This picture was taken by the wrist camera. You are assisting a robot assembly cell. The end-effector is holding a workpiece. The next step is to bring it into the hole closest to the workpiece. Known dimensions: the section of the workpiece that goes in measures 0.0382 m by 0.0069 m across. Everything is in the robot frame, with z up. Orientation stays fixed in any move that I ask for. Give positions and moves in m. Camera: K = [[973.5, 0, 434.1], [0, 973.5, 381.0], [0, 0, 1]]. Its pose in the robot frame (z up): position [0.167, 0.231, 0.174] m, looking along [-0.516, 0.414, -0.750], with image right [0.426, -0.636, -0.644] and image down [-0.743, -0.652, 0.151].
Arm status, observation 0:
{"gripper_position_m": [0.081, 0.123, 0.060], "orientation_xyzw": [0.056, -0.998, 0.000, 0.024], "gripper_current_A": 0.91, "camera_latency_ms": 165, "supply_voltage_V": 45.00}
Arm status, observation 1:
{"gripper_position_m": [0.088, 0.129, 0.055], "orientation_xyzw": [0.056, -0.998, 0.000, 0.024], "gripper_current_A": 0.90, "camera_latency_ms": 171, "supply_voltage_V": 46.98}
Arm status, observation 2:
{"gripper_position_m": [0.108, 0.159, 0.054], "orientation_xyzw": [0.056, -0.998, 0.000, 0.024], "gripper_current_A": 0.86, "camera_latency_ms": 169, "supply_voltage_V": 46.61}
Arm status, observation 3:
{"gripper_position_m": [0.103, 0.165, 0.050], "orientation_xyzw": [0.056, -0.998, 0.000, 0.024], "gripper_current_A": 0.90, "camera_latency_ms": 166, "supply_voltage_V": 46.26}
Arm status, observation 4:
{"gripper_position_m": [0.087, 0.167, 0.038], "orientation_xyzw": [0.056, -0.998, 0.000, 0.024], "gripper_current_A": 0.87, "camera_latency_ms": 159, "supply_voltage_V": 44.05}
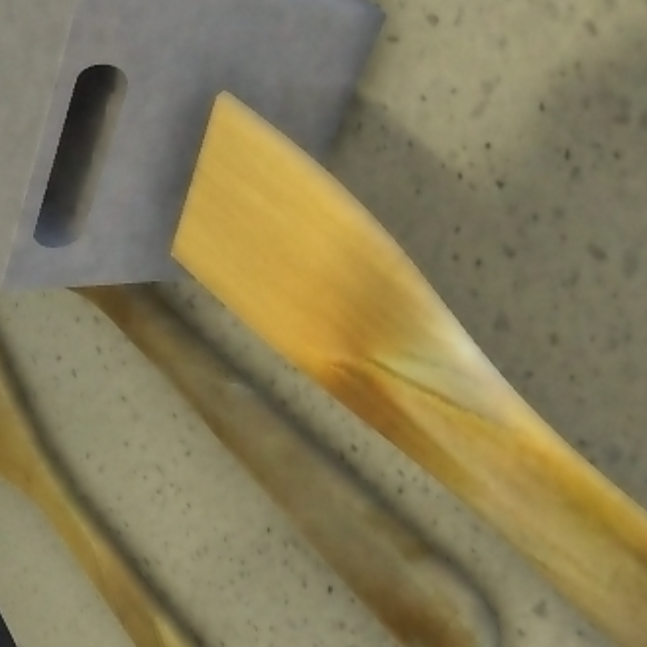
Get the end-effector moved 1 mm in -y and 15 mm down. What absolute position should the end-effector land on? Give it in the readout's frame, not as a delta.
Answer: [0.087, 0.166, 0.023]

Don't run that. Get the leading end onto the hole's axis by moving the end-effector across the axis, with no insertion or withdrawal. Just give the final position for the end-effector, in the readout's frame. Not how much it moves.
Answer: [0.083, 0.167, 0.057]

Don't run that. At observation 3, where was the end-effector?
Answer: [0.103, 0.165, 0.050]
